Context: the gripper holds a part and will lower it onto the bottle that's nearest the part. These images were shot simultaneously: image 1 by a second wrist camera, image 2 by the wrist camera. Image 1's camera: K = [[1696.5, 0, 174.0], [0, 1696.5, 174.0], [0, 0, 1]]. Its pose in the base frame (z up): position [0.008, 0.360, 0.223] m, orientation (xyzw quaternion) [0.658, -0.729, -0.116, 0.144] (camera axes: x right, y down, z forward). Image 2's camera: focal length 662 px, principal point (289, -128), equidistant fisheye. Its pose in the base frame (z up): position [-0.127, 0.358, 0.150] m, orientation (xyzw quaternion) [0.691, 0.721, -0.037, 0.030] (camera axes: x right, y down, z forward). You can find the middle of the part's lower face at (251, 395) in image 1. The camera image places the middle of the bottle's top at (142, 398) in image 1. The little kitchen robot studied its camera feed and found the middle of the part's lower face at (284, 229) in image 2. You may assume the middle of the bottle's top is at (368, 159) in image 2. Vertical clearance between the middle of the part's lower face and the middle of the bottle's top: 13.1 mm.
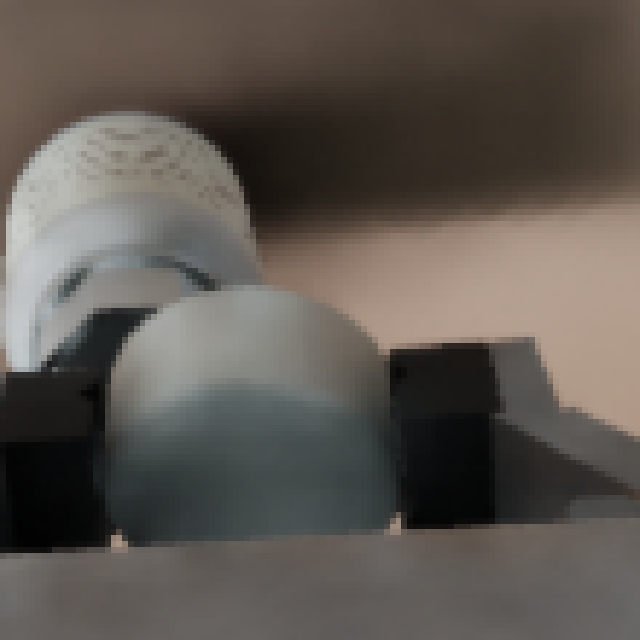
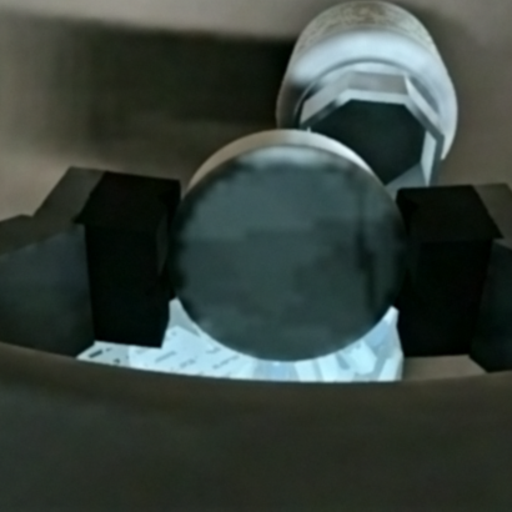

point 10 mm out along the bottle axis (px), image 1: (145, 443)
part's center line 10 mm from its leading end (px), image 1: (250, 464)
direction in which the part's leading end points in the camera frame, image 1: [0.05, -0.58, 0.81]
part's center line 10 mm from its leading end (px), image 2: (287, 251)
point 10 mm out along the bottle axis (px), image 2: (370, 187)
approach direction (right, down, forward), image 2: [0.09, 0.01, 1.00]
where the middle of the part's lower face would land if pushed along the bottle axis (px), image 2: (293, 189)
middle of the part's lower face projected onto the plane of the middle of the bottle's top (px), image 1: (239, 338)

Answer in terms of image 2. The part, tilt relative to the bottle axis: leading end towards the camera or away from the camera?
away

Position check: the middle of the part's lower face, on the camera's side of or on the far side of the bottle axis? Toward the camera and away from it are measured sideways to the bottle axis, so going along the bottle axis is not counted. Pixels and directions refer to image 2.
far side

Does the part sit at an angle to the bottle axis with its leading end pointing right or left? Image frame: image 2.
left

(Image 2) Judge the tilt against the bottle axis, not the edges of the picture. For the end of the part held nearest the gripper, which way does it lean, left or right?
right

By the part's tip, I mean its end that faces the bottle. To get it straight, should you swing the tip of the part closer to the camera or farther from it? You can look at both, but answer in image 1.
farther

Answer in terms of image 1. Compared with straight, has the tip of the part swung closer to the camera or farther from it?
closer
